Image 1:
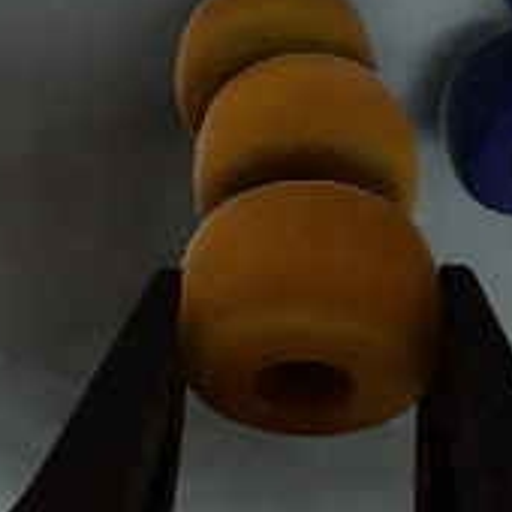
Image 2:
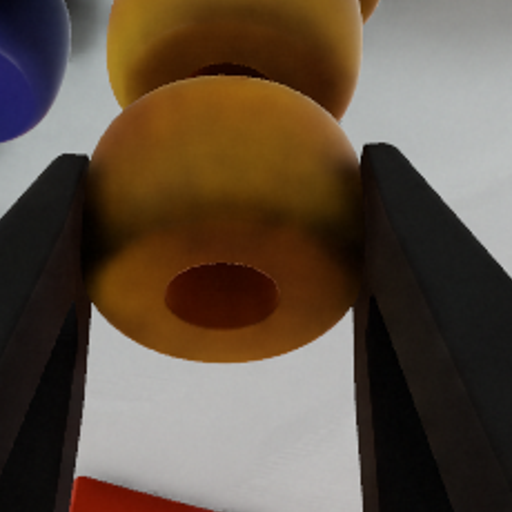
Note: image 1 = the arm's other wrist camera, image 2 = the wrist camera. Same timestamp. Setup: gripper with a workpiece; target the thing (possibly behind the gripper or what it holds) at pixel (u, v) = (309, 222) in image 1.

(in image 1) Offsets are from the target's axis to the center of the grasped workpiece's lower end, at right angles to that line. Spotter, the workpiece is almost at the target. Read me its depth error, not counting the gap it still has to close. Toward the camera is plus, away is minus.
+2.2 mm
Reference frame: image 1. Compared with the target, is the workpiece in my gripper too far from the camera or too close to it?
It's too close to the camera.
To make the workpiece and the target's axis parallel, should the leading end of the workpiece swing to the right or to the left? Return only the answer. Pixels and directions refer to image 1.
left
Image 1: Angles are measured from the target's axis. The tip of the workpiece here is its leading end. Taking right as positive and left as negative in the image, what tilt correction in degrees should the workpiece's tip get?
-4°
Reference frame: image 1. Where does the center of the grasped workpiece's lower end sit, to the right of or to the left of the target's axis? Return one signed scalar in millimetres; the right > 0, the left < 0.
0.1
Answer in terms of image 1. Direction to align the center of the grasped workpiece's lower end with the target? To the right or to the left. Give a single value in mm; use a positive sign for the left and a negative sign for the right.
0.1
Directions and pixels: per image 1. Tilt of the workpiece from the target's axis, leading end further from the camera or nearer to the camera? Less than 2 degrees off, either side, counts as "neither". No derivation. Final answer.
nearer
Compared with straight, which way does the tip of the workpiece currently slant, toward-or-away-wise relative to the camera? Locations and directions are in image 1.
Toward the camera
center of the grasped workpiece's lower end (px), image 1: x=311, y=248
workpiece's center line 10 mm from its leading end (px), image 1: x=307, y=320
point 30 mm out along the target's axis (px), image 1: x=318, y=437
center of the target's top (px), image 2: x=229, y=98
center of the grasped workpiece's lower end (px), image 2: x=224, y=156
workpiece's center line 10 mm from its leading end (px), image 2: x=223, y=229
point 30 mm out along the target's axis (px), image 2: x=202, y=340
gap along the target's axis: 6.3 mm
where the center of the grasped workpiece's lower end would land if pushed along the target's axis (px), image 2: x=229, y=112
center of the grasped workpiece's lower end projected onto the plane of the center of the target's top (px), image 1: x=309, y=209
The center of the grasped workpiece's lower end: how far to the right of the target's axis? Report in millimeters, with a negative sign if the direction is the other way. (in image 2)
0.2
